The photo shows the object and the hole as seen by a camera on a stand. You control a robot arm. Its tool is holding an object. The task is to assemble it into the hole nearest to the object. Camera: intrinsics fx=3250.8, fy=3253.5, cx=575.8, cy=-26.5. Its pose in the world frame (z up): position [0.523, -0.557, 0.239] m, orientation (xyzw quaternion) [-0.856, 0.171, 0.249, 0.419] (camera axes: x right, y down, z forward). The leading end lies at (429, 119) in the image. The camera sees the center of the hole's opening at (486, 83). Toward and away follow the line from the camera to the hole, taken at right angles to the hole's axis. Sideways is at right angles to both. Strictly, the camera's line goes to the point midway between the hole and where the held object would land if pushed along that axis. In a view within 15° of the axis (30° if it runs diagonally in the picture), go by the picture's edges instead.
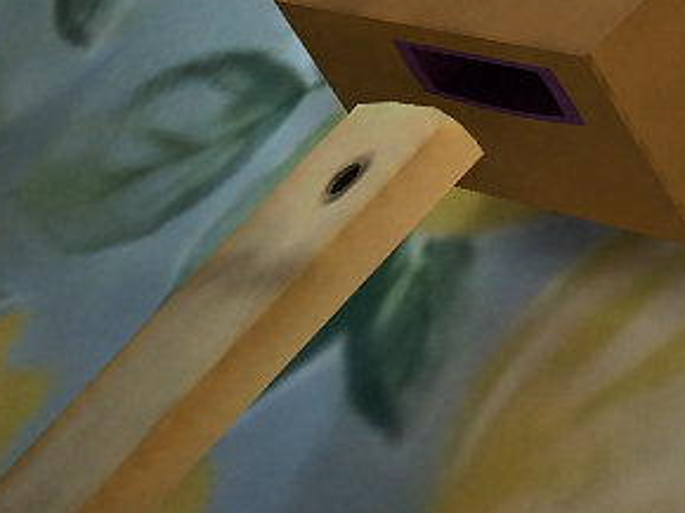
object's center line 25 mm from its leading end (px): (285, 272)
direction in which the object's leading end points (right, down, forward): [0.65, -0.68, 0.34]

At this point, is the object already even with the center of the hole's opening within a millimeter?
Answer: no
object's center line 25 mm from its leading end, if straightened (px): (279, 260)
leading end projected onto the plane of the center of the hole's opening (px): (475, 75)

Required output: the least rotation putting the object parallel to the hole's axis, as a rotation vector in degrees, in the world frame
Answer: [-3, 4, 2]

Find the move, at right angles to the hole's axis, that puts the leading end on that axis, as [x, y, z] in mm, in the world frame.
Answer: [0.9, -1.3, -0.9]

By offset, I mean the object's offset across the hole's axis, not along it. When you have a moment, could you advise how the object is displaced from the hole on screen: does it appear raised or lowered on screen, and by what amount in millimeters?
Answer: Raised, 2 mm

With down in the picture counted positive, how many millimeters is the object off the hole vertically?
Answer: -2 mm

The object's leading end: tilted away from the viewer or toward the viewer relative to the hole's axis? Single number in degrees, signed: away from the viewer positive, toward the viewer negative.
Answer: -4

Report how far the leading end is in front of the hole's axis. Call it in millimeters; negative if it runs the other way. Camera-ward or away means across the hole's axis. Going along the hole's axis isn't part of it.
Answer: -1

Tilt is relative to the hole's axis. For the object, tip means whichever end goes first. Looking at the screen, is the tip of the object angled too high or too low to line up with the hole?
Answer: Too high

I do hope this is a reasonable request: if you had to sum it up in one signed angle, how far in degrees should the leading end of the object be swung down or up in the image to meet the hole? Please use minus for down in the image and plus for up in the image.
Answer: -3°

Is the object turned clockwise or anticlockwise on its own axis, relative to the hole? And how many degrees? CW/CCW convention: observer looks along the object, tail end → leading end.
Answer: anticlockwise, 8 degrees
